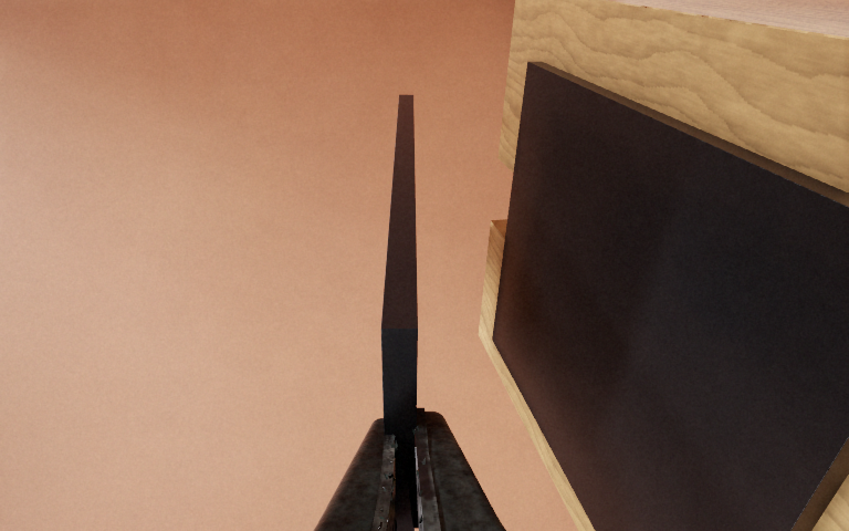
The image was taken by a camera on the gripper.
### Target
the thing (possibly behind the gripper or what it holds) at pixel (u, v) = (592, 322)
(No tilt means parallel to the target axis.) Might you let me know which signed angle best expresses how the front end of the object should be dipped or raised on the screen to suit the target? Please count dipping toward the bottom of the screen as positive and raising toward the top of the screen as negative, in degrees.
-6.5°
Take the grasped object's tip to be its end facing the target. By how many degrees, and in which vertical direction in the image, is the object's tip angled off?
6.5° down
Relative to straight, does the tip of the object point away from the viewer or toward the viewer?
toward
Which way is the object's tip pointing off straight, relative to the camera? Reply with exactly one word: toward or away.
toward
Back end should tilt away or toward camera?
toward
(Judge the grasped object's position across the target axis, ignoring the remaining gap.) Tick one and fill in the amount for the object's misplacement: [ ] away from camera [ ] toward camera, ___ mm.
Away from camera, 22.6 mm
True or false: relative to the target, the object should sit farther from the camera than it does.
False
